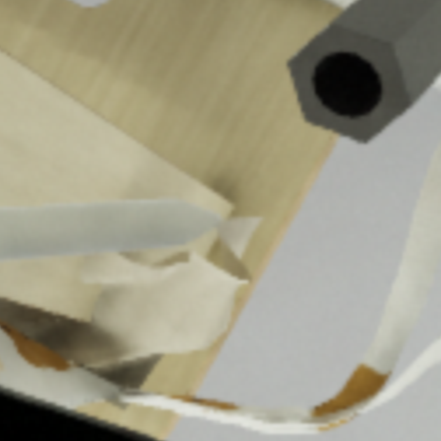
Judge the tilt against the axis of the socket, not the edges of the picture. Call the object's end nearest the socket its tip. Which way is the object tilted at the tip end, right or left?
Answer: Right

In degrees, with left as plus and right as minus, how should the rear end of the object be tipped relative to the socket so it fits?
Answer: -11°

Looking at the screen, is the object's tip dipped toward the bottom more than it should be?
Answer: Yes

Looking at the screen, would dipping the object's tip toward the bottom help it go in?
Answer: No

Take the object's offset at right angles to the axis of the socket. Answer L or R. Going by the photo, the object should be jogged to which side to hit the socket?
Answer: R

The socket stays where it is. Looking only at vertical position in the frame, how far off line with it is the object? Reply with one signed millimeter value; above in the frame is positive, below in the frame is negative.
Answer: -3.3 mm
